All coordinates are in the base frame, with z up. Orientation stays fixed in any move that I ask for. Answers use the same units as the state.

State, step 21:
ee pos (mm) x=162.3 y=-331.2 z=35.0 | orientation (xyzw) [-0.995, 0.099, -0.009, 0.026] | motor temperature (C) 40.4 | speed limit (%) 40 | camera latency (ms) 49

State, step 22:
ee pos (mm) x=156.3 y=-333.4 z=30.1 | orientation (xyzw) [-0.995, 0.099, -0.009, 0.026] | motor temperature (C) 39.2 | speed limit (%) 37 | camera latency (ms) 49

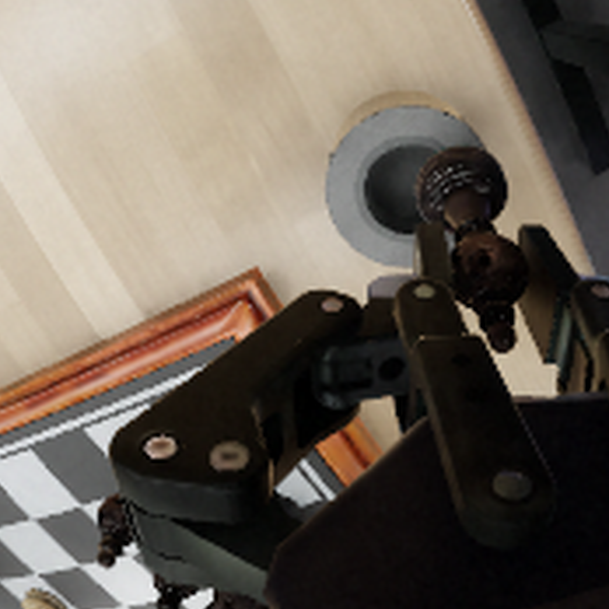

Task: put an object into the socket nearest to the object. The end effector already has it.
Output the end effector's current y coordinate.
-333.4 mm
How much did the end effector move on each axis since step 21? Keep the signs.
x=-6.0 y=-2.2 z=-4.9
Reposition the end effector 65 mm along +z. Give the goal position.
x=156.3 y=-333.4 z=95.1
